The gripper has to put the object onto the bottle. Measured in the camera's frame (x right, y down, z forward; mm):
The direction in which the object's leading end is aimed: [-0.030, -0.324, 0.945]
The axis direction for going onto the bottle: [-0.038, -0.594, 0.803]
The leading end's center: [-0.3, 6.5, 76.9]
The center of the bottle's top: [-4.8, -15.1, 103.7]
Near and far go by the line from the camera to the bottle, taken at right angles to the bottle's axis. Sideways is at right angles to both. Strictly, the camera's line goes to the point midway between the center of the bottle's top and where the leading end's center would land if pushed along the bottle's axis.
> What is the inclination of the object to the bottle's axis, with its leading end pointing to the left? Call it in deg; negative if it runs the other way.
0
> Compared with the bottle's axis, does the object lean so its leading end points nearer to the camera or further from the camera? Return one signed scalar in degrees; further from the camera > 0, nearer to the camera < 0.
+18
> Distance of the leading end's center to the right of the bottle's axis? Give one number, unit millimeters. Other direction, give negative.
+3.2
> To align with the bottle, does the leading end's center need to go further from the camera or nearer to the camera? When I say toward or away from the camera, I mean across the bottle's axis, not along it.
Nearer
